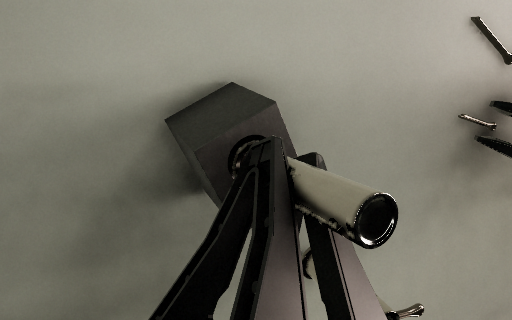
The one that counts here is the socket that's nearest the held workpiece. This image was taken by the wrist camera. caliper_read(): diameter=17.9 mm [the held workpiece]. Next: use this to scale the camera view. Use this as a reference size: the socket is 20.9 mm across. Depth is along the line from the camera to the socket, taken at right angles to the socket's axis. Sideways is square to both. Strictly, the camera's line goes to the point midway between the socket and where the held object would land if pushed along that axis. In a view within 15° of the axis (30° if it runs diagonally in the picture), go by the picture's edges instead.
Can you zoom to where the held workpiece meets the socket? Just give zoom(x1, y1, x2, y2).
zoom(160, 70, 380, 290)
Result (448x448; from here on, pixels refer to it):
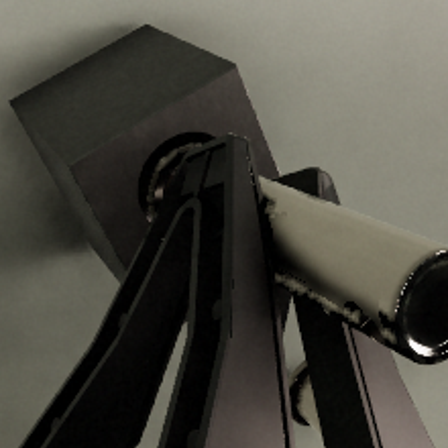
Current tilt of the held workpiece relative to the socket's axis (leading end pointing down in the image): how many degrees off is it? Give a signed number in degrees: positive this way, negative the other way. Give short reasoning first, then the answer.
Leading end at (189, 191)
50 mm back along its center line: (366, 273)
If it were straight, that would be at (347, 320)
The difference has a component of 48.4 px up in the image
At about 7.69 px/mm, that's 48.4 / 7.69 = 6.3 mm
Its rear end leans asin(6.3 / 50) = 7° that way, so its leading end points down in the image
Final answer: 7
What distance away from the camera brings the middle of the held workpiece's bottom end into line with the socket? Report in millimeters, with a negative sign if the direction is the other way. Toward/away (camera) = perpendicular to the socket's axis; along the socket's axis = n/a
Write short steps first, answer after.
Leading end at (189, 191), socket at (188, 183)
Gap along the axis ≈ 8.1 mm
Pushed straight in, it lands at (172, 177)
Its miss has a component of 16.3 px towards the camera
Scale that way ≈ 4.46 px/mm
Offset = 16.3 / 4.46 = 3.7 mm
Final answer: 3.7
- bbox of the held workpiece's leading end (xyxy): [145, 142, 232, 238]
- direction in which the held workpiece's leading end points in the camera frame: [-0.46, -0.20, 0.86]
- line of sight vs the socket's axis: 32°
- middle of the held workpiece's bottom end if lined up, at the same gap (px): (205, 198)
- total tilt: 8°
